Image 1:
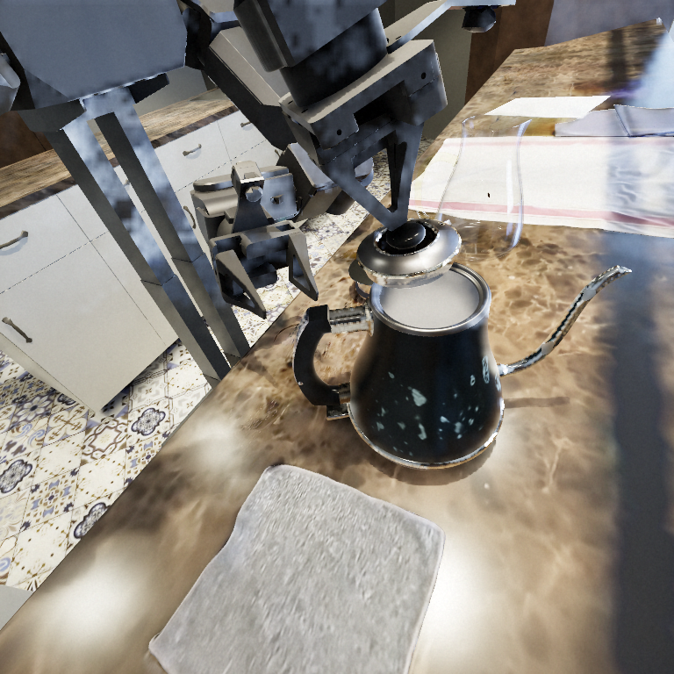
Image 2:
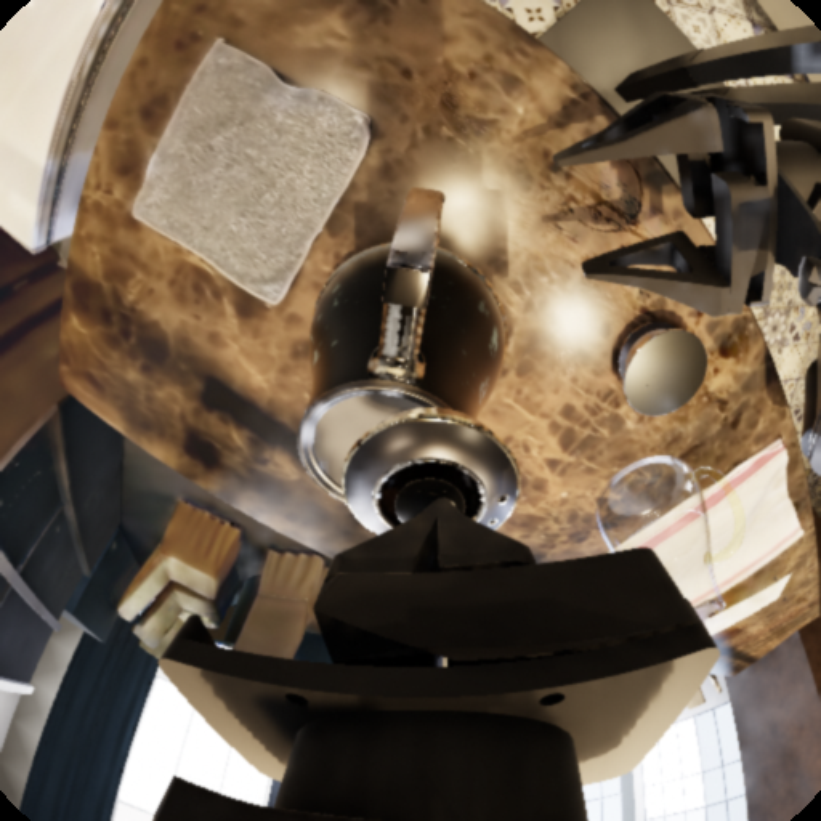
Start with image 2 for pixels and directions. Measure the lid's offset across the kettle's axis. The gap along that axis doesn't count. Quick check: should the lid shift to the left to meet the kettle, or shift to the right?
It should shift to the left.

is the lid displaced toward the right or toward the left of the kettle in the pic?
toward the right

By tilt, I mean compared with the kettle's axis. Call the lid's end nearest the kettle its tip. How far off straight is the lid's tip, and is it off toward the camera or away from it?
5.9°, away from the camera

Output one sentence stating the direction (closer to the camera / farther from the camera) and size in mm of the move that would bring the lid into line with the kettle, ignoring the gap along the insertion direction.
Move it 10.3 mm farther from the camera.

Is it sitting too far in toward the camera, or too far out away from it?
Too far in toward the camera
